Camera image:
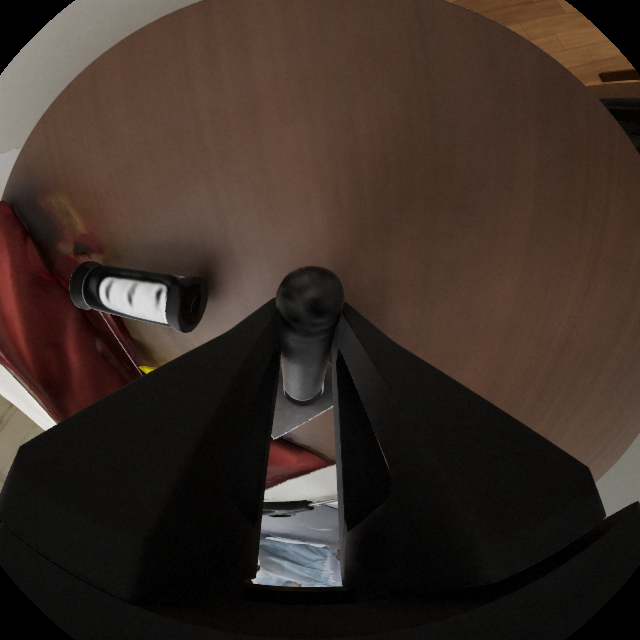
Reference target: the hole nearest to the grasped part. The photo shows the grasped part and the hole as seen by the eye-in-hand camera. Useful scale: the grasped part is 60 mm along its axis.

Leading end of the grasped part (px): [302, 386]
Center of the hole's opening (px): [303, 386]
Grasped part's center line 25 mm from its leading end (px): [304, 356]
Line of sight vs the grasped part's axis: 24°
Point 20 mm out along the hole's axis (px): [303, 377]
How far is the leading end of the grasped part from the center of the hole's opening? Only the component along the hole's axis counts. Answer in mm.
Can't tell exactly when looking along the axis: about 0 to 10 mm. A look from the side would settle it.
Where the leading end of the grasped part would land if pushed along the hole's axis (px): [302, 386]
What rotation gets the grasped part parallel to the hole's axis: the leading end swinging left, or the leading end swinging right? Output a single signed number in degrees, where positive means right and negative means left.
1
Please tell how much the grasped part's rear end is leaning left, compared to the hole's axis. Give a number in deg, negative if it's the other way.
-1
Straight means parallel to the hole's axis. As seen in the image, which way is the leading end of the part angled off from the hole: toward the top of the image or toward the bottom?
bottom
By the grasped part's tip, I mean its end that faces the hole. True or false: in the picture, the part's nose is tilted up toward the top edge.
False
